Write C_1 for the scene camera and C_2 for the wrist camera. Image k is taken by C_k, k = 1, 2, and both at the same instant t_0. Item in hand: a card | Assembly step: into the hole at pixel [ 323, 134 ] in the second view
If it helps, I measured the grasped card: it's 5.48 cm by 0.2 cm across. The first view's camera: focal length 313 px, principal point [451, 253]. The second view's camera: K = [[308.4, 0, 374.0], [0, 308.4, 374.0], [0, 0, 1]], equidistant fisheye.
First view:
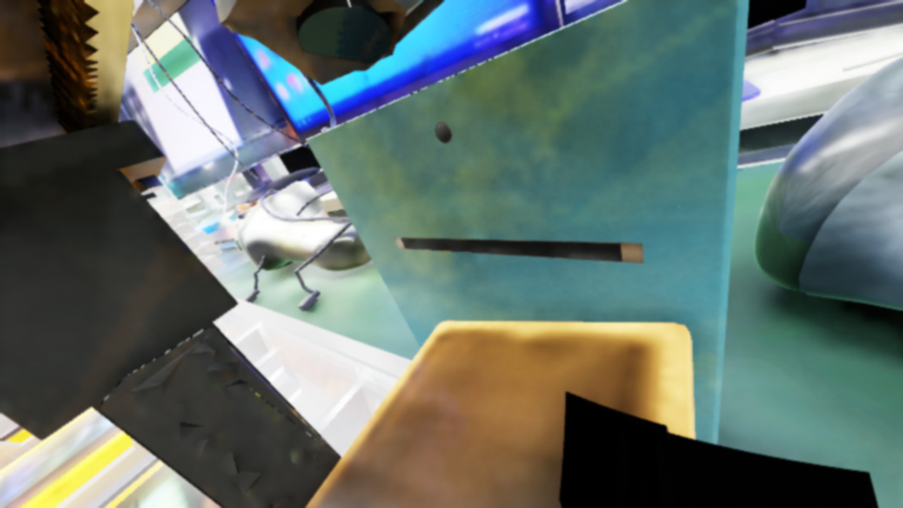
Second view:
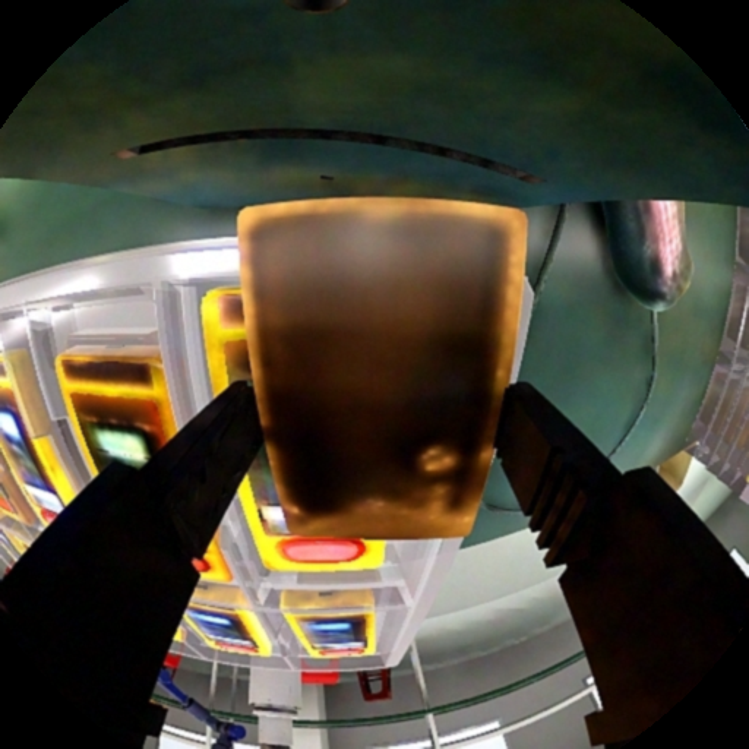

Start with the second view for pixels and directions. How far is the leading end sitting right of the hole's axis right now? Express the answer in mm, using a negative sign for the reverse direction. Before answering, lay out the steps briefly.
Leading end at [382, 197], hole at [323, 134]
Gap along the axis ≈ 4.9 mm
Pushed straight in, it lands at [385, 172]
Its miss has a component of 64.3 px right
Scale that way ≈ 6.6 px/mm
Offset = 64.3 / 6.6 = 9.7 mm
=> +9.7

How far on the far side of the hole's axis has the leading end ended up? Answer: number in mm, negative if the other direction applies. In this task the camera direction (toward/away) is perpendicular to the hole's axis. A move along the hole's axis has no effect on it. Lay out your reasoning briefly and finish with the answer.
The second view: leading end at [382, 197], hole at [323, 134]
The first view: leading end at [533, 324], hole at [483, 246]
Let g be the gap along the axis, d the offset away from the second view's camera, and s the offset to the right in the second view
s ≈ 9.7 mm
In the second view it looks 10.3 mm out along the axis: 0.93 g + 0.36 d - 0.04 s = 10.3
In the first view it looks 19.7 mm across the axis (right is positive): 0.82 d + 0.58 s = 19.7
Solving: g = 4.8 mm, d = 17.2 mm
=> +17.2

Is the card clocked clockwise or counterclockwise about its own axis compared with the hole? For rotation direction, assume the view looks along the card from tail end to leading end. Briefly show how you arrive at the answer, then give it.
Across its leading end, its midline runs from [240, 208] to [524, 210]
Matched to the hole, that would run from [232, 206] to [514, 212]
So it's rolled about 9° counterclockwise
=> Counterclockwise

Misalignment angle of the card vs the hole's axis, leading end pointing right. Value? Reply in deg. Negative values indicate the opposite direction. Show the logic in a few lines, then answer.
Leading end at [382, 197]
50 mm back along its center line: [380, 438]
If it were straight, that would be at [357, 439]
The difference has a component of 23.3 px right
At about 4.43 px/mm, that's 23.3 / 4.43 = 5.3 mm
Its tail end leans asin(5.3 / 50) = 6° that way, so its leading end points left
=> -6
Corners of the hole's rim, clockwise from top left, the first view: [400, 238], [620, 243], [622, 261], [405, 248]
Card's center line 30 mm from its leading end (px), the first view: [473, 464]
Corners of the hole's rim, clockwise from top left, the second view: [125, 149], [529, 174], [516, 177], [138, 154]
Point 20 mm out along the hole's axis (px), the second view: [308, 283]
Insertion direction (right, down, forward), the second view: [0.11, -0.92, -0.38]
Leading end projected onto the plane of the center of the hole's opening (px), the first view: [542, 310]

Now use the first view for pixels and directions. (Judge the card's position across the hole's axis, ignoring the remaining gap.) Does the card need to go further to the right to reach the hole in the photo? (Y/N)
N

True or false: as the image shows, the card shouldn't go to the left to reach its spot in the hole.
False
